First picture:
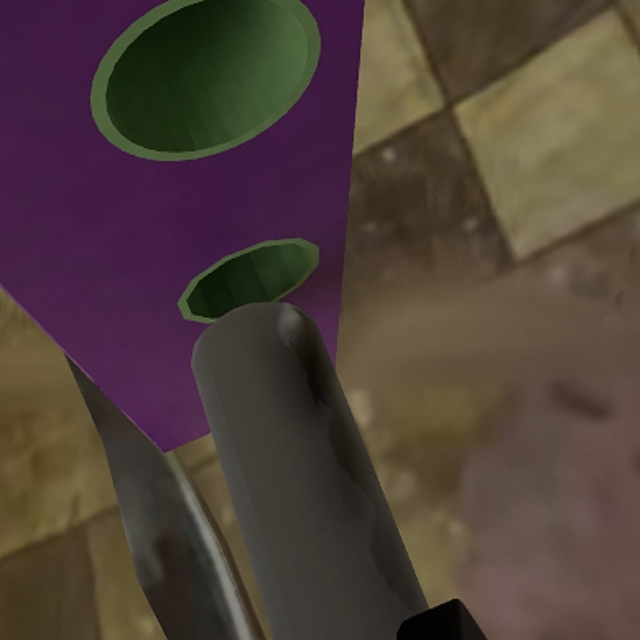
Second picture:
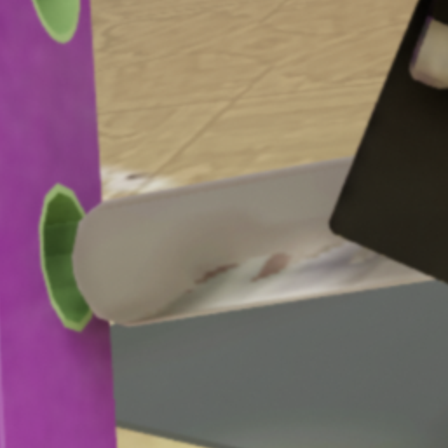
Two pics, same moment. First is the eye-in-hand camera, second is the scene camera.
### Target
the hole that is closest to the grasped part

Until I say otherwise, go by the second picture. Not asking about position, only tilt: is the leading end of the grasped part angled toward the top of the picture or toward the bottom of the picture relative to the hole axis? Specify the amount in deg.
Down, 1°

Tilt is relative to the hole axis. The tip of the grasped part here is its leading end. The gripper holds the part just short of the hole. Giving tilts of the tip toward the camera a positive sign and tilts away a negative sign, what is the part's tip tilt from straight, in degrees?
-4°

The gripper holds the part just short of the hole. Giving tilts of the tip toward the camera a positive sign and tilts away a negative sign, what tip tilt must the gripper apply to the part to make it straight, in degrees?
+4°

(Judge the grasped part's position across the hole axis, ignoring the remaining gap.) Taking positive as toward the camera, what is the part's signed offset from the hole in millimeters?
+3.2 mm

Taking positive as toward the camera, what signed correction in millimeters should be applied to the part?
-3.2 mm

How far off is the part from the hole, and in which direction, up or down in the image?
1.9 mm down

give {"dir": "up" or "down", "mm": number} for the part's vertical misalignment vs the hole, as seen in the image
{"dir": "down", "mm": 1.9}
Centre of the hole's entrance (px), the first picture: [250, 282]
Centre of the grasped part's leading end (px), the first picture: [243, 313]
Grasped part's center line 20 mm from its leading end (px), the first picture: [286, 437]
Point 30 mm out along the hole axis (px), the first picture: [333, 468]
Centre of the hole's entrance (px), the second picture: [68, 257]
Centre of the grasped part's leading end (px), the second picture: [81, 268]
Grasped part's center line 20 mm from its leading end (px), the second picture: [199, 250]
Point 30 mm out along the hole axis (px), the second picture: [249, 233]
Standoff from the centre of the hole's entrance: 3.2 mm
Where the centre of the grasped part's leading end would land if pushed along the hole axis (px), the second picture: [63, 271]
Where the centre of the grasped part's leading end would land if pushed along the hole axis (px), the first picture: [235, 296]

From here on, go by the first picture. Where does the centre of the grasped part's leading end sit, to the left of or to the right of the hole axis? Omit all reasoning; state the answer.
Left

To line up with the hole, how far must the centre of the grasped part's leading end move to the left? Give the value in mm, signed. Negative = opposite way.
-2.9

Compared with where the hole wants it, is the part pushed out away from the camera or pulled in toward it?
Pushed out

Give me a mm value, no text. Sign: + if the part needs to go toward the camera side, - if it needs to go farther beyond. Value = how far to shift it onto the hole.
2.3
